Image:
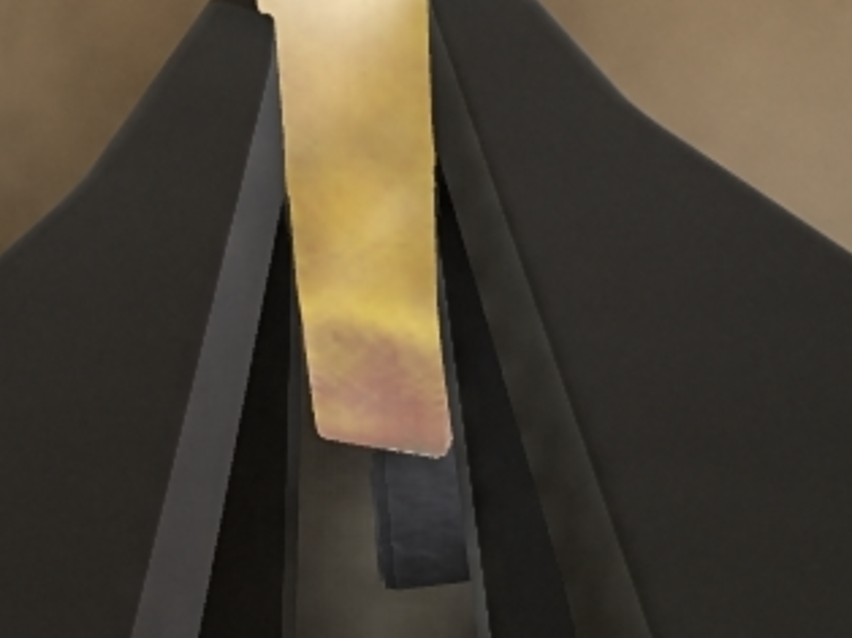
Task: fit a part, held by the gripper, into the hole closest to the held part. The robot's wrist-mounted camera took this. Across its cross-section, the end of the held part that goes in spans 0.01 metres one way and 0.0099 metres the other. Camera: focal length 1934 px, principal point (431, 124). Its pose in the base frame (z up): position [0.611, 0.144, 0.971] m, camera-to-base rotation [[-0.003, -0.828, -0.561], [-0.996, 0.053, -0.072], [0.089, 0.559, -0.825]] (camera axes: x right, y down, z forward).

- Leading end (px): (396, 410)
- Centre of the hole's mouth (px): (471, 506)
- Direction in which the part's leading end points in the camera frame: [0.04, 0.84, 0.55]
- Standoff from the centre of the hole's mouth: 6.7 mm
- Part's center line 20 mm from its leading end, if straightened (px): (376, 170)
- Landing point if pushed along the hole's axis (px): (401, 481)
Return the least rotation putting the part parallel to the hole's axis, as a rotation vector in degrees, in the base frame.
[0, -1, 0]
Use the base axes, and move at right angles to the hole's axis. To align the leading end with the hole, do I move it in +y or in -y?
-y
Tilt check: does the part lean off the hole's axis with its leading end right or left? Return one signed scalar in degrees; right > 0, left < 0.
0
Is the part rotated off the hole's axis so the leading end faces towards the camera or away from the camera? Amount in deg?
1 degree towards
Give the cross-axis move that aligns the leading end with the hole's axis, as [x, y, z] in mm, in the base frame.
[0.2, -4.5, 3.1]
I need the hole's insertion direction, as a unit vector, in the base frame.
[-1.00, -0.05, 0.00]
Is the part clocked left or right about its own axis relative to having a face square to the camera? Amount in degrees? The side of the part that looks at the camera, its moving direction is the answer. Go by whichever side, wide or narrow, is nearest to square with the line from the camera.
12 degrees left
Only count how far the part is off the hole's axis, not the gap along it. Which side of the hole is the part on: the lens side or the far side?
the far side
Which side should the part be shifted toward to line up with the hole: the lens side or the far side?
the lens side
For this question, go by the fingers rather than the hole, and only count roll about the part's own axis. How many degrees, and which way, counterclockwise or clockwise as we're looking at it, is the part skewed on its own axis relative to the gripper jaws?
11 degrees clockwise
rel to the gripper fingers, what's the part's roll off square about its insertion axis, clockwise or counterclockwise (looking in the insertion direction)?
clockwise
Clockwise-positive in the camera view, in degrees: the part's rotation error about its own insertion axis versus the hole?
13°
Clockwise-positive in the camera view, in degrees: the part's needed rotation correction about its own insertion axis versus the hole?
-13°
